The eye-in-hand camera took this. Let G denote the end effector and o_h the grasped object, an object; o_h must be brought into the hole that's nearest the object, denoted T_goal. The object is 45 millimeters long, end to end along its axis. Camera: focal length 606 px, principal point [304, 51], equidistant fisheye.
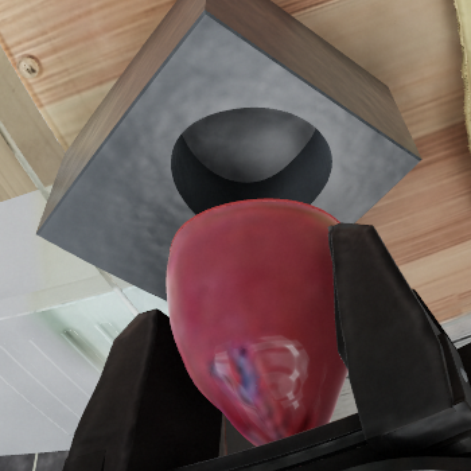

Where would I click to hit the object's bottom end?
[260, 268]
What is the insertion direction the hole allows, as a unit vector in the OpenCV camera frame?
[-0.11, -0.43, 0.89]
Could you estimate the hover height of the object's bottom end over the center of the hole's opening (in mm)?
32
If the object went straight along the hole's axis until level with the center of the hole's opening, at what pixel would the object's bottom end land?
[254, 183]
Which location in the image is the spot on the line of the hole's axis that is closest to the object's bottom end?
[256, 261]
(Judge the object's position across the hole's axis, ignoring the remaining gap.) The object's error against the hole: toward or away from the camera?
Away
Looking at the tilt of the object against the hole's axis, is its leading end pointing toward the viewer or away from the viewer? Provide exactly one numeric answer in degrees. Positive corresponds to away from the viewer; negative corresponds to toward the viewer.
-1
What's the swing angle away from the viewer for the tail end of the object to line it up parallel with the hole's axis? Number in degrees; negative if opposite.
-1
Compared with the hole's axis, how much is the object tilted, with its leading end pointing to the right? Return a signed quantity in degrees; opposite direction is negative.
0
